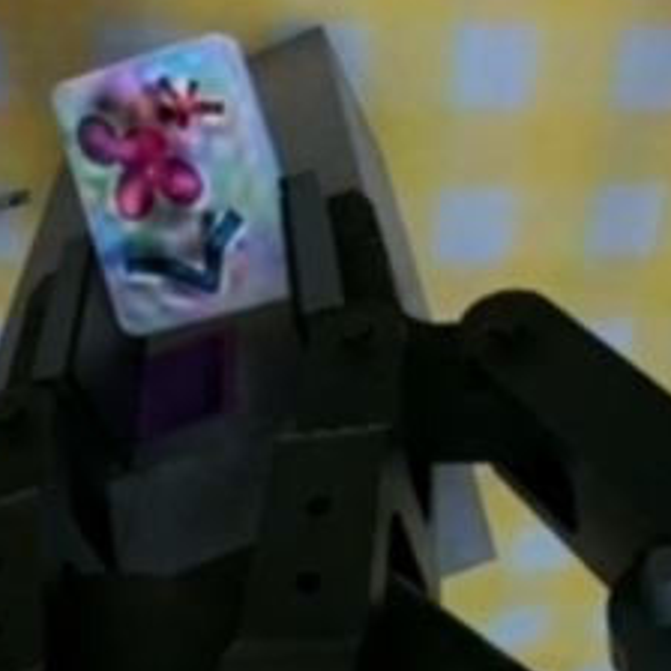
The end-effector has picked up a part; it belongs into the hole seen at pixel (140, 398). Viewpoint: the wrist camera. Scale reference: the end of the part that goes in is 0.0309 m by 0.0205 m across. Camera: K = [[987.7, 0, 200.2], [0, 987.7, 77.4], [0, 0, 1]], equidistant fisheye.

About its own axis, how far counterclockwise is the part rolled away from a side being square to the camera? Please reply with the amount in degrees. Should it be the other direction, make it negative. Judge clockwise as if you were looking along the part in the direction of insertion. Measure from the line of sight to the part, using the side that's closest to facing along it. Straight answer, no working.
-9
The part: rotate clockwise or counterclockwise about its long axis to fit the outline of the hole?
clockwise
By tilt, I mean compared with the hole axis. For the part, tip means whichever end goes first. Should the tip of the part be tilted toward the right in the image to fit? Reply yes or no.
yes
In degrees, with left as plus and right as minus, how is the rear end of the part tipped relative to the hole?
-15°
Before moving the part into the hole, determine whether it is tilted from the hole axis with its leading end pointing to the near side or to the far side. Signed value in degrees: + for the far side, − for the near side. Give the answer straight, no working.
-18
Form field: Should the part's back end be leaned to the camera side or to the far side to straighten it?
The back end should be leaned 18° to the camera side.
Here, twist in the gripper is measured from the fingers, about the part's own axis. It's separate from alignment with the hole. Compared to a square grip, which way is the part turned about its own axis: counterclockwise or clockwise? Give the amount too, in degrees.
counterclockwise, 3 degrees
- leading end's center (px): (222, 304)
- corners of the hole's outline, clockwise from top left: (70, 387), (223, 331), (222, 409), (52, 465)
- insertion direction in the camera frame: [0.44, 0.84, 0.31]
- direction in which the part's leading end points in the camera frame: [0.28, 0.96, -0.03]
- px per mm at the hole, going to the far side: 3.1
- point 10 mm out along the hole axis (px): (111, 357)
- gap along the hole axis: 9 mm
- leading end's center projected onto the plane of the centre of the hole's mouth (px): (245, 344)
